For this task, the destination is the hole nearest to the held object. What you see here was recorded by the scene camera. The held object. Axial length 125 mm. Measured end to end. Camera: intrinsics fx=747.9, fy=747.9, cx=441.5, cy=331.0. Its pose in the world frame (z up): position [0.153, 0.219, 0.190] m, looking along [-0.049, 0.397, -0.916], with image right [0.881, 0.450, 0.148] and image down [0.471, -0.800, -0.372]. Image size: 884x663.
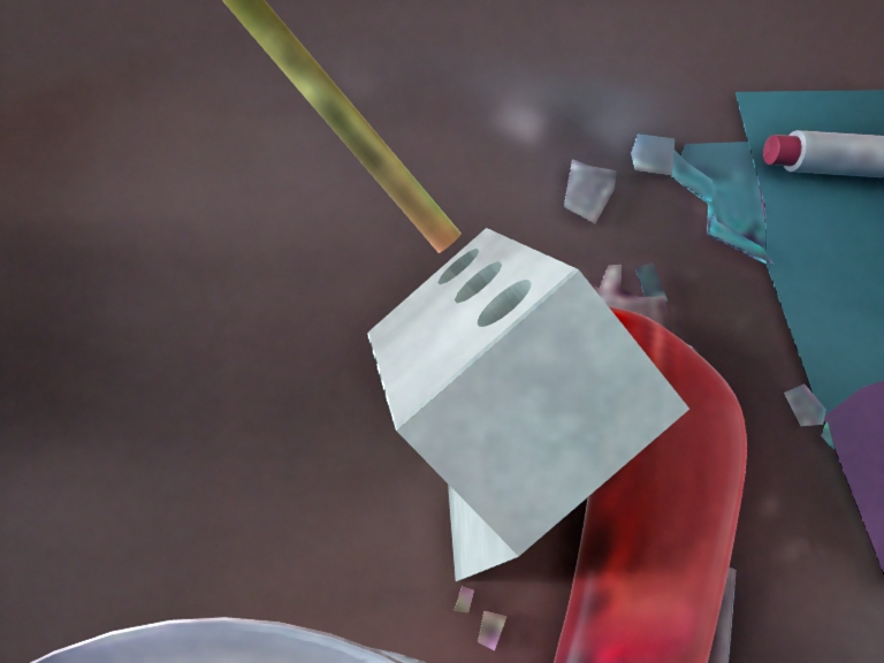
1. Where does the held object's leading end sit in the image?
[449, 243]

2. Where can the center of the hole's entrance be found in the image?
[478, 282]

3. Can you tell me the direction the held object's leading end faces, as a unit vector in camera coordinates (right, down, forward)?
[0.64, 0.73, 0.22]

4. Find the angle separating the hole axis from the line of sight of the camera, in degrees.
75

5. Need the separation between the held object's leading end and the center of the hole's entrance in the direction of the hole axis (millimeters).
9

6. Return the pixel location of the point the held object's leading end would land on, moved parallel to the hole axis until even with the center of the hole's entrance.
[476, 275]

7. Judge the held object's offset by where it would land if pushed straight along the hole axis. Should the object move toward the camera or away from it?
toward

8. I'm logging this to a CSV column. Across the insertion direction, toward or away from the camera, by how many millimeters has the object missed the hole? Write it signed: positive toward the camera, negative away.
-5

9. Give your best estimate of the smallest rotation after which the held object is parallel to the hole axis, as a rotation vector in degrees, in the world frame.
[1, 3, 2]

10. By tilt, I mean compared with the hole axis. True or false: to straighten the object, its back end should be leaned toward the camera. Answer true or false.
true

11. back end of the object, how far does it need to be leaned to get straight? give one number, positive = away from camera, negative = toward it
-4°

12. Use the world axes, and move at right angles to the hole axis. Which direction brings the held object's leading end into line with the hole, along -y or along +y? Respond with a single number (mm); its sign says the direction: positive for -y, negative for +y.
3

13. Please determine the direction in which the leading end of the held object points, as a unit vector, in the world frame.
[0.90, -0.21, -0.38]
